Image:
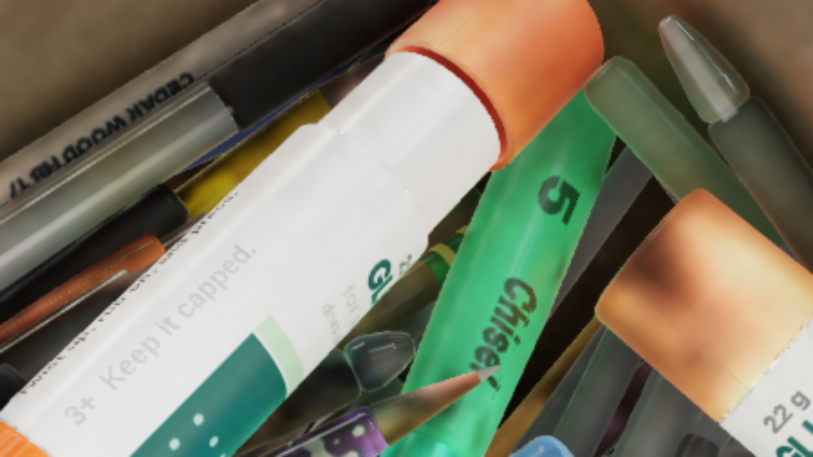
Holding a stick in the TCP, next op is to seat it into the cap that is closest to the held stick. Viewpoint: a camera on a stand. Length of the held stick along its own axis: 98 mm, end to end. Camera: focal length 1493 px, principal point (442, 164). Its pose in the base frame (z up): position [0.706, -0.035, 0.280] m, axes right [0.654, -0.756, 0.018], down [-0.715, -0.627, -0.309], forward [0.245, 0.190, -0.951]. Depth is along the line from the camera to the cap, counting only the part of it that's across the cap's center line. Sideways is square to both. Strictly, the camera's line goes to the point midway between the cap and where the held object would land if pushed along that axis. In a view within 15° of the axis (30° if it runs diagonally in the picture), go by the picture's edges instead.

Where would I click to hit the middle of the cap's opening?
(446, 107)
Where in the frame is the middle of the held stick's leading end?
(440, 111)
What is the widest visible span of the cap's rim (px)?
153 px
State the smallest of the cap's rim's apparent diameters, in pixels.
72 px
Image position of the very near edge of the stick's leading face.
(466, 85)
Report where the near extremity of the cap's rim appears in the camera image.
(474, 80)
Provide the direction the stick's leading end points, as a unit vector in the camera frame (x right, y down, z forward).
[0.62, -0.64, 0.45]
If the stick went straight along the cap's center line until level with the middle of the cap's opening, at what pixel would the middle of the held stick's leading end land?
(449, 103)
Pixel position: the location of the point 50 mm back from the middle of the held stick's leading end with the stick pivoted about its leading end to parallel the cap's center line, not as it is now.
(214, 329)
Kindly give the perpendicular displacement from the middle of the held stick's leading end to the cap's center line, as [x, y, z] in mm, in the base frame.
[-0.3, 0.1, -1.5]
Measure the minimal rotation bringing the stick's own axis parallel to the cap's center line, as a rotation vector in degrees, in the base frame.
[0, 0, -1]
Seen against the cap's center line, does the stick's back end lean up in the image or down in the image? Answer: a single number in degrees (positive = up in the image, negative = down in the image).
-1
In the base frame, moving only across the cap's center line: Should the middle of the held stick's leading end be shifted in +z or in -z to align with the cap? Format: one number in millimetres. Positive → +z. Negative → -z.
-1.5
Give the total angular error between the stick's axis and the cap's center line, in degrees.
1 deg
